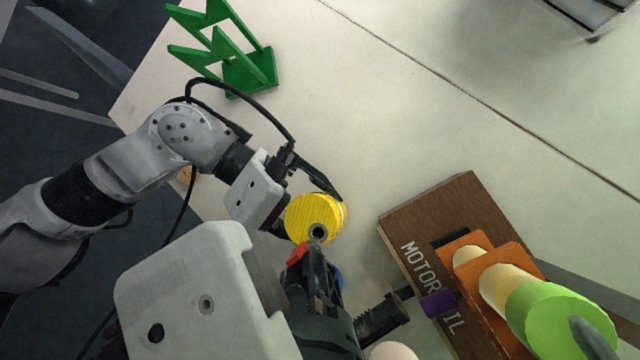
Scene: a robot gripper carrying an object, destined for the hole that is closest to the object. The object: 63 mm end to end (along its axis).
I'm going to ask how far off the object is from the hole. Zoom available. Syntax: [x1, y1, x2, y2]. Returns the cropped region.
[270, 190, 370, 290]
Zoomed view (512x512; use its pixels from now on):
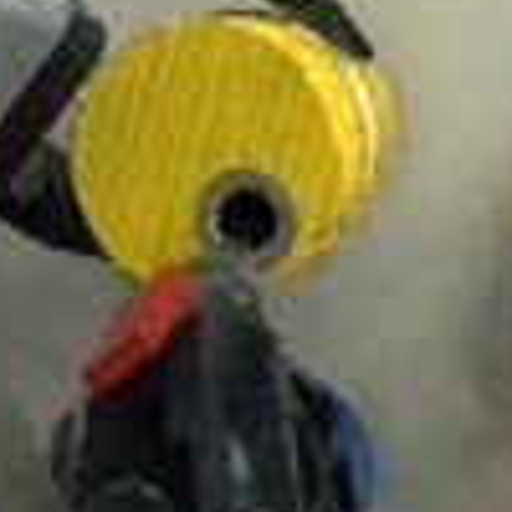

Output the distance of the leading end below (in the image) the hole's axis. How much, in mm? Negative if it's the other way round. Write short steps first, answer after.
Leading end at (228, 260), hole at (245, 221)
Gap along the axis ≈ 3.2 mm
Pushed straight in, it lands at (232, 257)
Its miss has a component of 36.2 px down in the image
Scale that way ≈ 4.86 px/mm
Offset = 36.2 / 4.86 = 7.4 mm
Answer: 7.4

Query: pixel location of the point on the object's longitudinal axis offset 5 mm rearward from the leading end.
(225, 270)

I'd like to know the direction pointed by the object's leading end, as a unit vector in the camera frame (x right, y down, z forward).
[0.12, -0.12, 0.99]

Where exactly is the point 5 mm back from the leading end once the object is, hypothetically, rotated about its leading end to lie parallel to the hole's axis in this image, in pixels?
(221, 265)

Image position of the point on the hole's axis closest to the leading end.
(241, 224)
